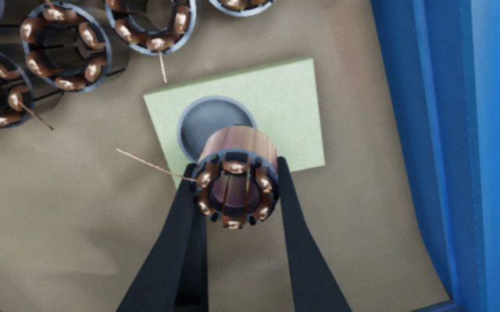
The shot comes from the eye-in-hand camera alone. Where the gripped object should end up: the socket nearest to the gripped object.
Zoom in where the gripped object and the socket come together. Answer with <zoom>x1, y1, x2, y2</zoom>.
<zoom>130, 70, 320, 260</zoom>
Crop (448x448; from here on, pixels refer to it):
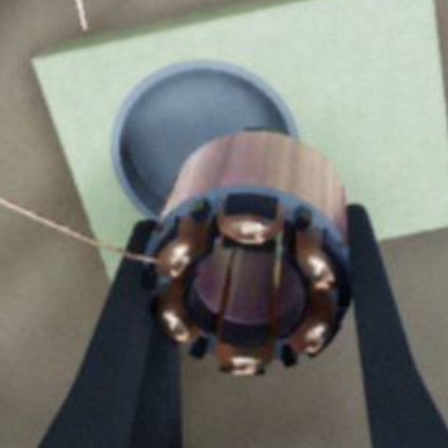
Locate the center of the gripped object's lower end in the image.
(261, 203)
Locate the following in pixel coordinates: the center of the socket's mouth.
(206, 154)
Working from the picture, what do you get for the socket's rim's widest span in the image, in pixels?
173 px
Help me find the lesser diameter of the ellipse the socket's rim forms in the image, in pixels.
161 px
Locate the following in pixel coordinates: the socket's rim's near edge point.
(212, 69)
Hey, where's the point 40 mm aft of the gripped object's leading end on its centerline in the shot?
(241, 322)
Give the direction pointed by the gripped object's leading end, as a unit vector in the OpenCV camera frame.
[0.05, -0.48, 0.88]
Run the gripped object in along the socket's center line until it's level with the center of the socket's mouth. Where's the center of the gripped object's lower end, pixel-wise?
(261, 177)
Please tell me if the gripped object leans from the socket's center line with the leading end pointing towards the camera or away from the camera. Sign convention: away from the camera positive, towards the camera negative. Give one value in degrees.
-5
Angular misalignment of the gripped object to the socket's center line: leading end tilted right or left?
Right
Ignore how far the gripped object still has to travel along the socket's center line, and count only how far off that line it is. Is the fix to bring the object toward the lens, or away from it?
Toward the lens, 4.3 mm.
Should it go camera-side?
Yes.
